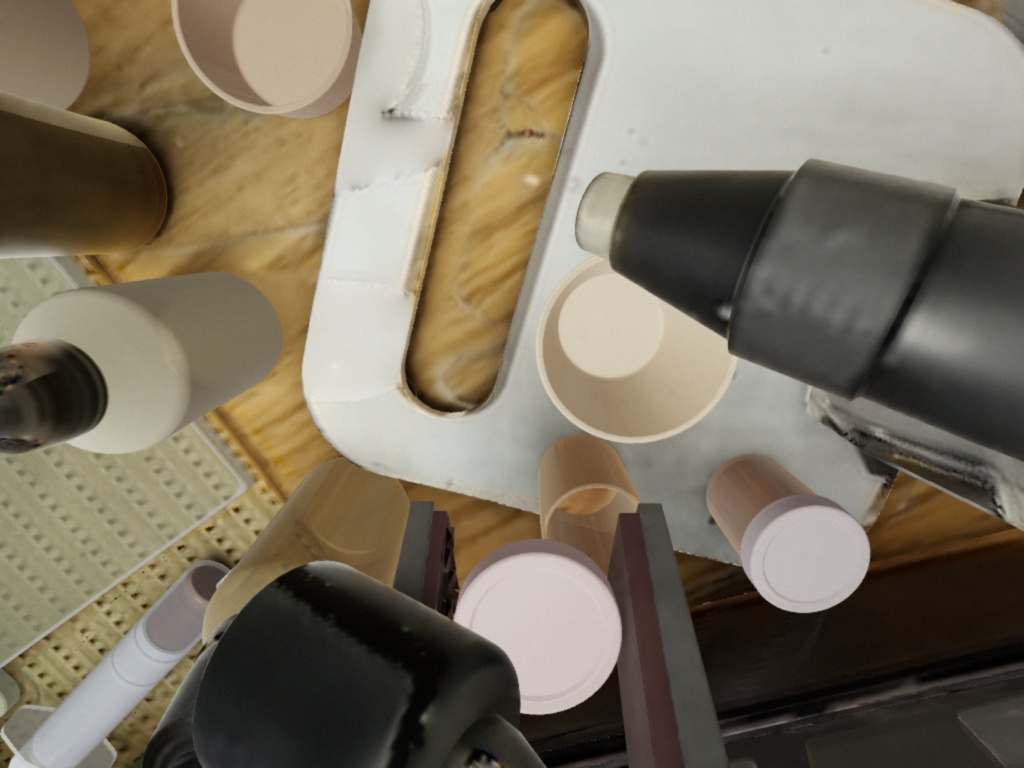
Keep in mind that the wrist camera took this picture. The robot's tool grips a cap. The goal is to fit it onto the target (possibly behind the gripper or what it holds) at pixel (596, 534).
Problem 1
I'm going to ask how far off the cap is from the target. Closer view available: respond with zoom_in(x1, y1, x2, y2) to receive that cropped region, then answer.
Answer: zoom_in(250, 298, 720, 768)
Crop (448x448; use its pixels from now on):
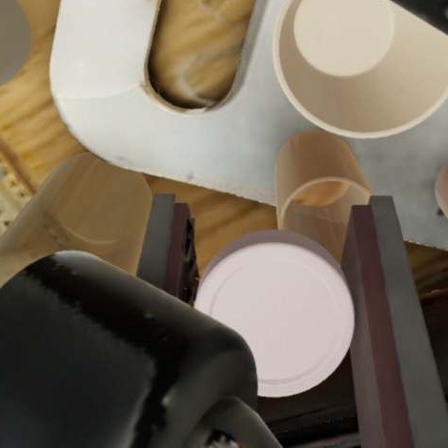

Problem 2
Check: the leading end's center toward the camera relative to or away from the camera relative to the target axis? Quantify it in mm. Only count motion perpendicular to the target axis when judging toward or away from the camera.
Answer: 5.2 mm toward

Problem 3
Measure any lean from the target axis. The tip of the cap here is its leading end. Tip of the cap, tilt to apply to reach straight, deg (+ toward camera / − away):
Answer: 10°

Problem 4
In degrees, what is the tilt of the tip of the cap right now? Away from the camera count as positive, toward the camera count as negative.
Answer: +10°

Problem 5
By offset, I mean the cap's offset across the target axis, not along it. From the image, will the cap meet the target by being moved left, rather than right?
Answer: No

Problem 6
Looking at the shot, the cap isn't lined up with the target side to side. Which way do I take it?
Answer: Right
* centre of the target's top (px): (329, 225)
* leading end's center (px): (272, 303)
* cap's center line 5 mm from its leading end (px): (273, 319)
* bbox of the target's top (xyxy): [278, 177, 382, 270]
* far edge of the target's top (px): (337, 270)
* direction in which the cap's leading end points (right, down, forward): [0.02, -0.08, 1.00]
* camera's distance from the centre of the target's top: 12.1 cm
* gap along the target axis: 29.6 mm
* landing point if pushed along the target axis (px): (266, 212)
